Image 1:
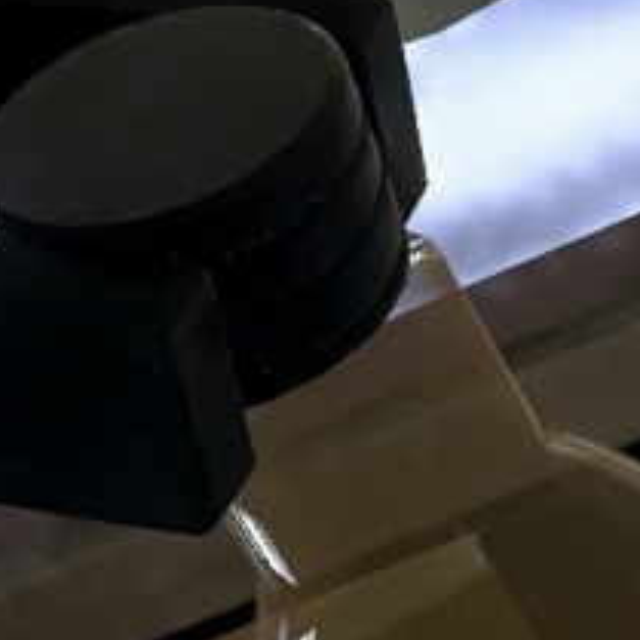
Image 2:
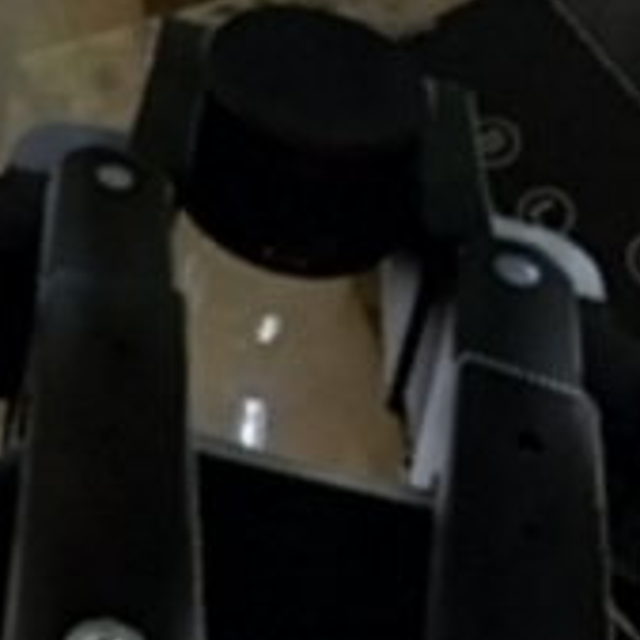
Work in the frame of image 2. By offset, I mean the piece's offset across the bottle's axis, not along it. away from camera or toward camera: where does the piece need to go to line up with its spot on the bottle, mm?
away from camera, 3 mm
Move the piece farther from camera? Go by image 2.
Yes
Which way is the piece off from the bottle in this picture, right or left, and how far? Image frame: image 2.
Right, 2 mm
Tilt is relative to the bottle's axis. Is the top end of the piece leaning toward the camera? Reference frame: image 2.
No
